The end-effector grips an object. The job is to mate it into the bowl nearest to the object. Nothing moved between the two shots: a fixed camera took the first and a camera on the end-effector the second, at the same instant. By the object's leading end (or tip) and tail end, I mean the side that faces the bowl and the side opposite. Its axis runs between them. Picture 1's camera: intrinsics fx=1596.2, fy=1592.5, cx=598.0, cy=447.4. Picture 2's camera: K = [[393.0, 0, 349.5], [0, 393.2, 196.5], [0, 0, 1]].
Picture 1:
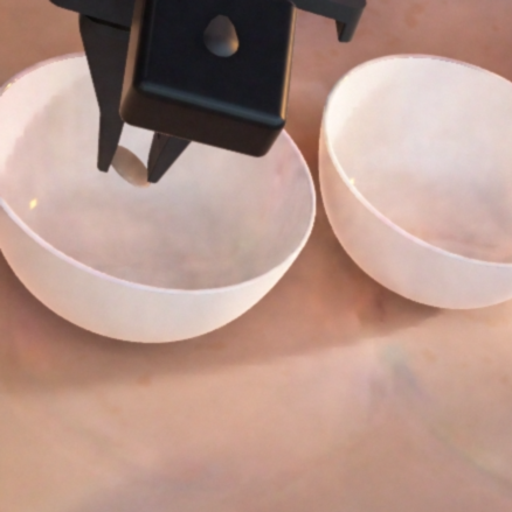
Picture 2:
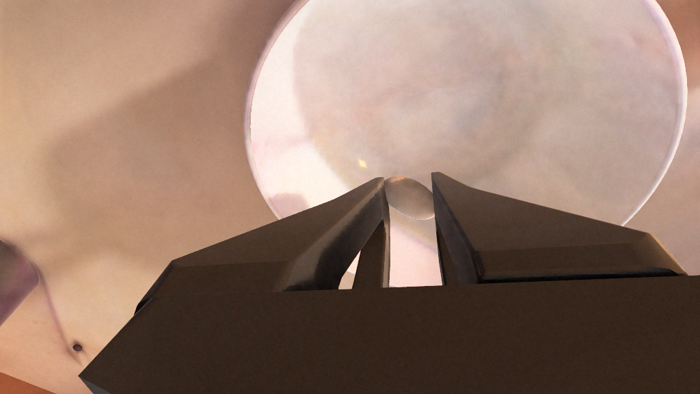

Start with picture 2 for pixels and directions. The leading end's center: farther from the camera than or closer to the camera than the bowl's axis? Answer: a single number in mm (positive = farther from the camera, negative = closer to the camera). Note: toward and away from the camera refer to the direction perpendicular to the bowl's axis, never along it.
7.7
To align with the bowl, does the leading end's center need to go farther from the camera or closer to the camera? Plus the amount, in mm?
closer, 7.7 mm
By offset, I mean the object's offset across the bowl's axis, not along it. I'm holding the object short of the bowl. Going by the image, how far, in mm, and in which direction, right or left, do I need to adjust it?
9.2 mm, right
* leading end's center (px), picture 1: (127,168)
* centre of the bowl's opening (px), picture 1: (154,167)
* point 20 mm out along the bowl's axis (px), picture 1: (166,126)
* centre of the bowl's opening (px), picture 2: (441,168)
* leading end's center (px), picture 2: (410,196)
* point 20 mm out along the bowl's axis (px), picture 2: (444,215)
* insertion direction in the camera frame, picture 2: [0.14, -0.65, 0.75]
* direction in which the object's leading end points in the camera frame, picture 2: [0.03, -0.63, 0.78]
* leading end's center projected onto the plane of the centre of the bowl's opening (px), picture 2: (410,189)
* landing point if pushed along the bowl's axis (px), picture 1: (126,175)
